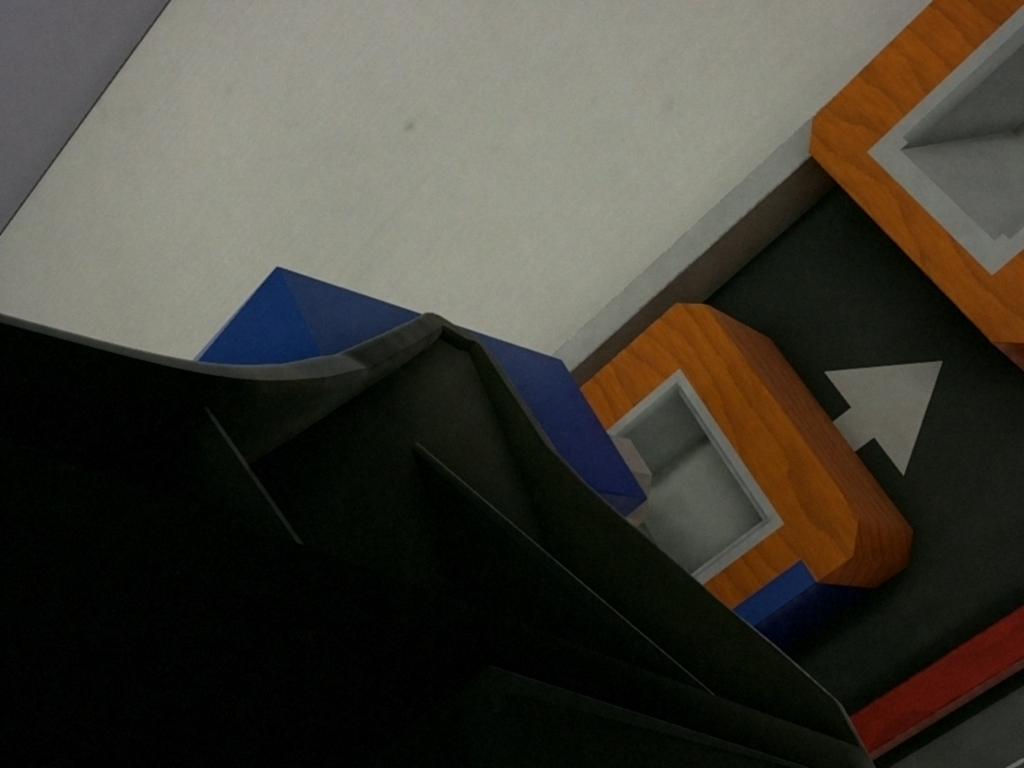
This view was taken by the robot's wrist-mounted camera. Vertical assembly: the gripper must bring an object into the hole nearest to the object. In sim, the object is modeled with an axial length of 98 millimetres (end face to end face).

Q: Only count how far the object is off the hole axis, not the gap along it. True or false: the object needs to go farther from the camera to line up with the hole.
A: False
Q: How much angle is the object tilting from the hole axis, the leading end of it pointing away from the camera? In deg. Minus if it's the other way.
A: 1
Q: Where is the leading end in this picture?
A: [603, 489]
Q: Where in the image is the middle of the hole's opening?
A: [656, 500]
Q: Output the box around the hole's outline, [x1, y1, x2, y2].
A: [561, 385, 766, 618]
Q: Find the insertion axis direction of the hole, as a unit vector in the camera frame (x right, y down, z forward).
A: [0.59, 0.18, 0.78]
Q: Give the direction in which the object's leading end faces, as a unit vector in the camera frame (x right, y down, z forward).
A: [0.58, 0.16, 0.80]
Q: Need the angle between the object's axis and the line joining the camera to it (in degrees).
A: 31
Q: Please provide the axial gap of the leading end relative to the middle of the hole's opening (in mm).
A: 16.5
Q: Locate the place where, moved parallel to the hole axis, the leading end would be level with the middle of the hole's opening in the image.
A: [646, 498]
